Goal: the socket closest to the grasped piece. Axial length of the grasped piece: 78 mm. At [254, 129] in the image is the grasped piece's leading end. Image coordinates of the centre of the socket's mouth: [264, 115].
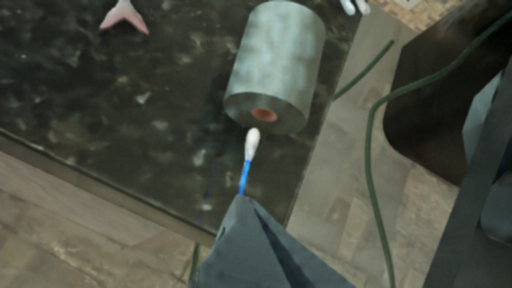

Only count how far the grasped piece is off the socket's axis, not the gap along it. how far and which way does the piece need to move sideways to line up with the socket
2.4 mm right
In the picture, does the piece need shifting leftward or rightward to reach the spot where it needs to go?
It needs shifting rightward.
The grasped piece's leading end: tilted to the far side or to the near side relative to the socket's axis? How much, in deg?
9° to the far side
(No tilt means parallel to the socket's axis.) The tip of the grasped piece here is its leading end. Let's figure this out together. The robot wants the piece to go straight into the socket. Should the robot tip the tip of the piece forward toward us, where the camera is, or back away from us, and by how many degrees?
Forward toward us, 9 degrees.
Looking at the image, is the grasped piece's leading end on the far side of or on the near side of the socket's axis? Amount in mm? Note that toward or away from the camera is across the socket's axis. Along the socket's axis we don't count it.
4.4 mm to the far side
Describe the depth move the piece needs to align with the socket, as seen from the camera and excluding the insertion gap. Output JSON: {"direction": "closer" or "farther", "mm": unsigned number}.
{"direction": "closer", "mm": 4.4}
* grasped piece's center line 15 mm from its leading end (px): [248, 158]
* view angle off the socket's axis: 64°
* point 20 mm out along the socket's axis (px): [253, 156]
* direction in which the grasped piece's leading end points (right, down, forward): [0.18, -0.84, 0.50]
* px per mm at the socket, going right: 2.3
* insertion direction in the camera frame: [0.24, -0.90, 0.37]
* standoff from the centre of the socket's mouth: 5.9 mm
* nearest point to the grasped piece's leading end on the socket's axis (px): [261, 126]
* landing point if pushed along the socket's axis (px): [258, 117]
